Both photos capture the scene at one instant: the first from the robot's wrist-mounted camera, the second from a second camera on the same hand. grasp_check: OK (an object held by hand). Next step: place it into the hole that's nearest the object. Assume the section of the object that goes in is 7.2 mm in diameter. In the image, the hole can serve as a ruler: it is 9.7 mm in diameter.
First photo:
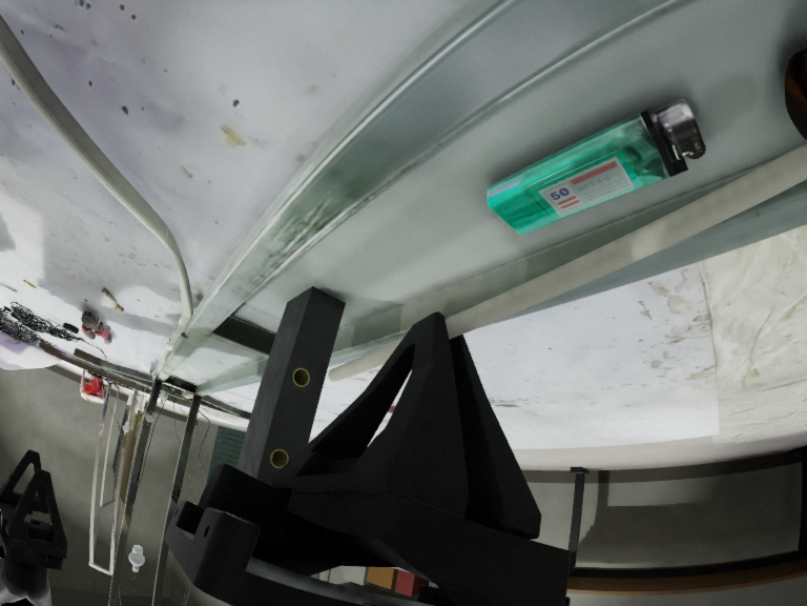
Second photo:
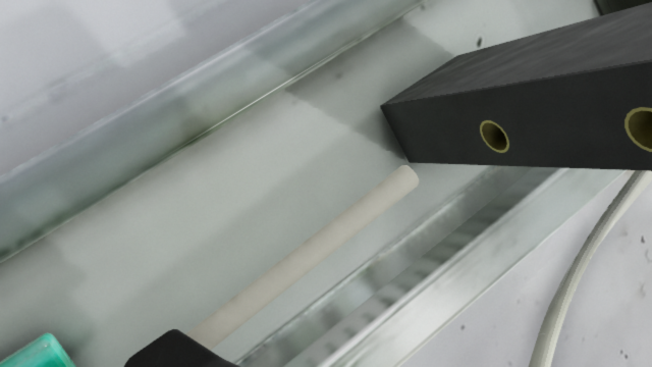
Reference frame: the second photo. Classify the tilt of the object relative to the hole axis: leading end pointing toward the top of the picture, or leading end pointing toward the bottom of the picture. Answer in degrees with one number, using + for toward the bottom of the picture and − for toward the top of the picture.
-2.3

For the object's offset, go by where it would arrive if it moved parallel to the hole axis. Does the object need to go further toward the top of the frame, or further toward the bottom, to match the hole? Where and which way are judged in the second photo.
Further toward the bottom

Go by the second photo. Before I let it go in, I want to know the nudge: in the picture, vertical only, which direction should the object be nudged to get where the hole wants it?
Down

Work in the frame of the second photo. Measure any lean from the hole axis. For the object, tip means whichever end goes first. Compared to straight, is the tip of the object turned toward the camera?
Yes

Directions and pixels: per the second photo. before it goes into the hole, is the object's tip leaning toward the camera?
yes
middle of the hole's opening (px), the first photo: (301,377)
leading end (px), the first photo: (333,375)
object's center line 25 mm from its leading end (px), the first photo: (356,366)
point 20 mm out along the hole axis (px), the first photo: (316,374)
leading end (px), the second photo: (411,174)
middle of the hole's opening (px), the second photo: (494,136)
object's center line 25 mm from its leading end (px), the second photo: (342,228)
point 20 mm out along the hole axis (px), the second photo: (445,172)
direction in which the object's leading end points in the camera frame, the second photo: [0.78, -0.59, 0.21]
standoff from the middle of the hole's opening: 29.7 mm
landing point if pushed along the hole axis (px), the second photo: (485,120)
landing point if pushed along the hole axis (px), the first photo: (309,379)

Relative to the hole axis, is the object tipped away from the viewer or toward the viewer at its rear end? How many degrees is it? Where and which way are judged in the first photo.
1.5 degrees toward

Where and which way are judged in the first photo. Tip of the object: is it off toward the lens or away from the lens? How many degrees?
Away from the lens, 1.5°
